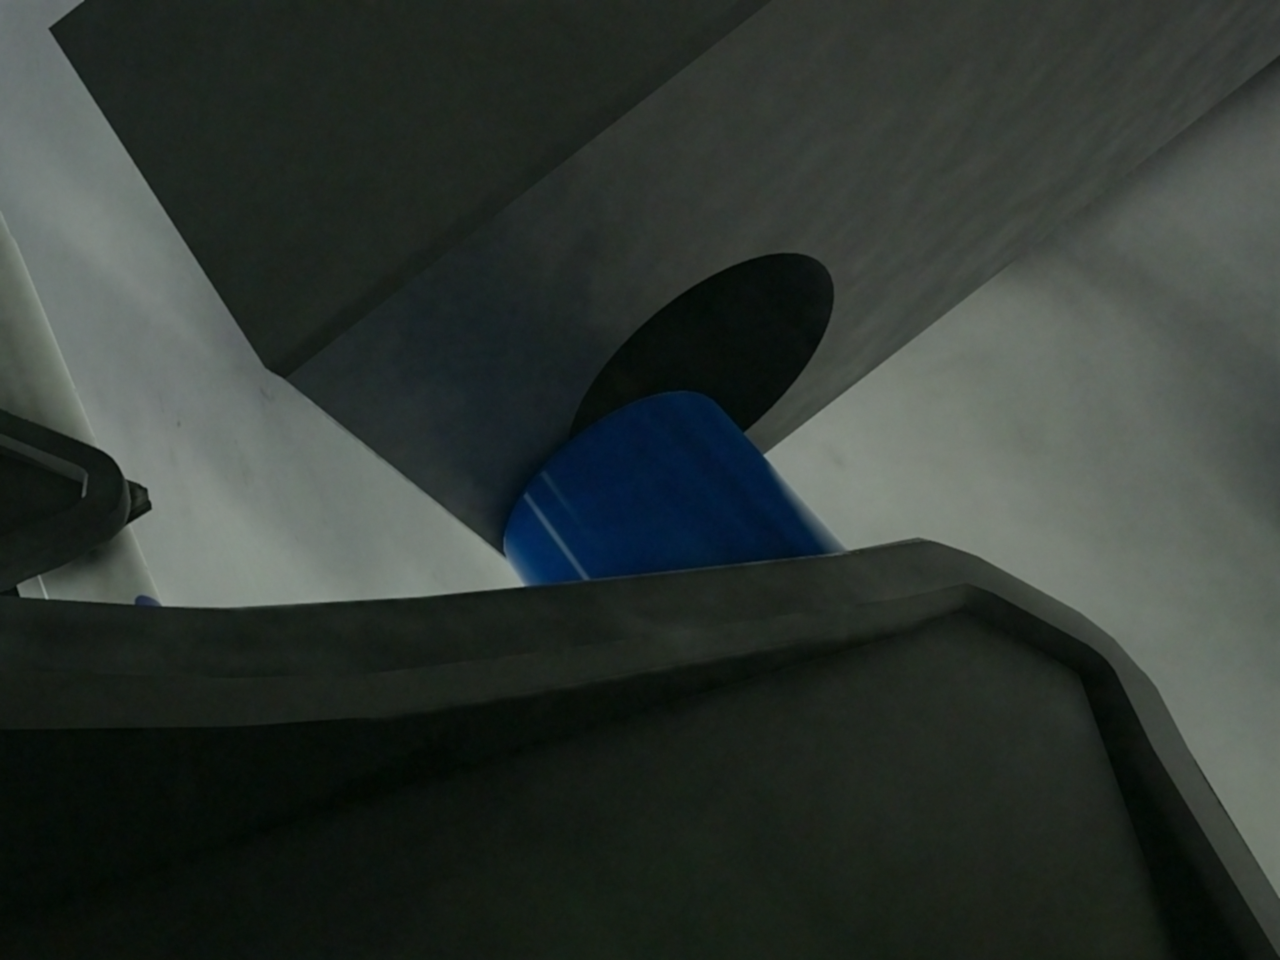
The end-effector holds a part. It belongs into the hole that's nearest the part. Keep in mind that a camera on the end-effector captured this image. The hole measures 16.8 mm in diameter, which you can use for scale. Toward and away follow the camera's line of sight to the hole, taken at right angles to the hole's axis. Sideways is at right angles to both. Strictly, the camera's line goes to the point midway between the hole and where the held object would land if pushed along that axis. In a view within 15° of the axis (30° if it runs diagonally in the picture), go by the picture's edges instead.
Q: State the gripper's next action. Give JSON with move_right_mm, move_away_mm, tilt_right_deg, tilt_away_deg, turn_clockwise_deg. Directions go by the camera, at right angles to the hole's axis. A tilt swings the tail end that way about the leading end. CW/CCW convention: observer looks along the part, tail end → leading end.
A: {"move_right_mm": 7.2, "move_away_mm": -2.6, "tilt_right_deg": 0, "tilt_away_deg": 1, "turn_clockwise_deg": 0}
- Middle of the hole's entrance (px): [704, 379]
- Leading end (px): [613, 483]
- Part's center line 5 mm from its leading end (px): [664, 551]
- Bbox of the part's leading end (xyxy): [499, 387, 720, 570]
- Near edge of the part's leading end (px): [568, 436]
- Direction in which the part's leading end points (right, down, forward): [-0.55, -0.71, 0.44]
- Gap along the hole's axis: 0 mm
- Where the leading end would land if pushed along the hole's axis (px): [611, 481]
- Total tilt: 1°
